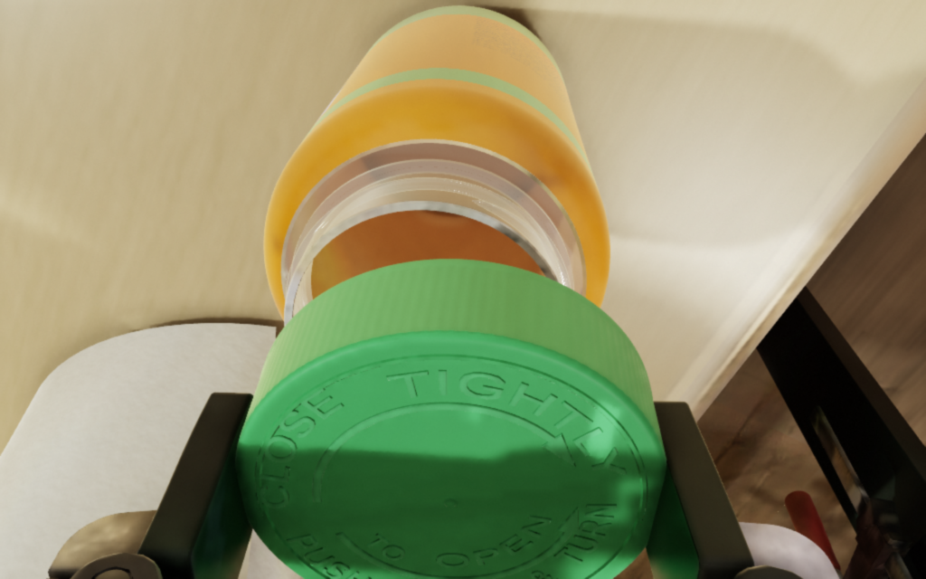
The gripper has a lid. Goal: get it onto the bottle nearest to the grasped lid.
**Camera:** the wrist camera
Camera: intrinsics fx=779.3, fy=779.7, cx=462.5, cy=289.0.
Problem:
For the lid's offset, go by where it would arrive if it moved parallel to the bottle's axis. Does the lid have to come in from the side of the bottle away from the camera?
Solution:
No
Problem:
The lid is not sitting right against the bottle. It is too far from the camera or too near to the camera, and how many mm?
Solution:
Too near to the camera, by 1 mm.
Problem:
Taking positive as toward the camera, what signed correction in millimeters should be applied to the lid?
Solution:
-1 mm
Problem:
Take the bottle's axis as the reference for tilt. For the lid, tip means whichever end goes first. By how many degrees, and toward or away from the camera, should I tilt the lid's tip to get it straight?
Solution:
8 degrees, away from the camera.
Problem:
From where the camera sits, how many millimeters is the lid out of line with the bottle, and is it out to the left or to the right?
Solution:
8 mm, to the right
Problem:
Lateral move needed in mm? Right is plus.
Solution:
-8 mm
